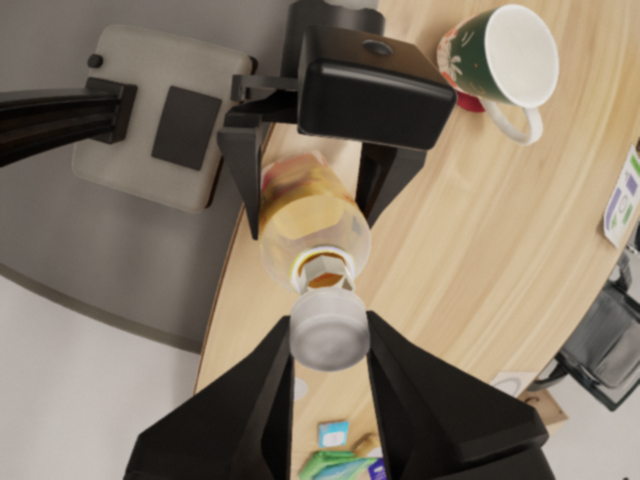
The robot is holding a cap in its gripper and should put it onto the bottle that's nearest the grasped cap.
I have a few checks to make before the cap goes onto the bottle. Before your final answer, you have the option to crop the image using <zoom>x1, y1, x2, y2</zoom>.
<zoom>280, 250, 400, 370</zoom>
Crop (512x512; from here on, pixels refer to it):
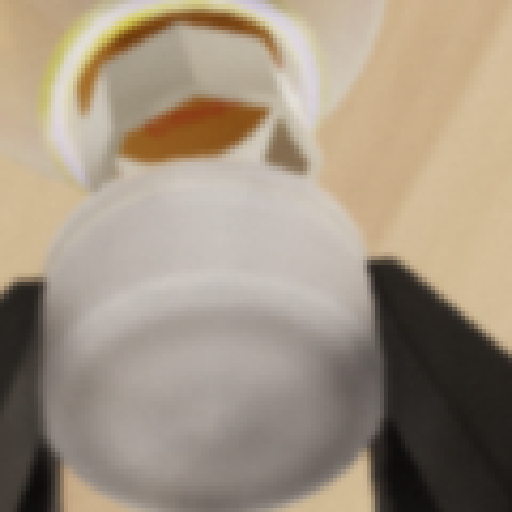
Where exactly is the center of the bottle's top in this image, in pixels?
(207, 182)
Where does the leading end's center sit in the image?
(206, 292)
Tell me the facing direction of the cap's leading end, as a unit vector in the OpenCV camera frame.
[-0.02, -0.42, 0.91]
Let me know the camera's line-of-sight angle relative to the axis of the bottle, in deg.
36°
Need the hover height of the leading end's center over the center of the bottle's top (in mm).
16.7 mm
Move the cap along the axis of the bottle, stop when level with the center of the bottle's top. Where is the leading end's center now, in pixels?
(180, 187)
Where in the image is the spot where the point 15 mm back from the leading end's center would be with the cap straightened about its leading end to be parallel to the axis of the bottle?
(235, 407)
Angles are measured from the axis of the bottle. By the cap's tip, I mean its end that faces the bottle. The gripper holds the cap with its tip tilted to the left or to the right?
The tip is tilted to the right.
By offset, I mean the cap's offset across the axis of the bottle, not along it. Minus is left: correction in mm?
2.8 mm
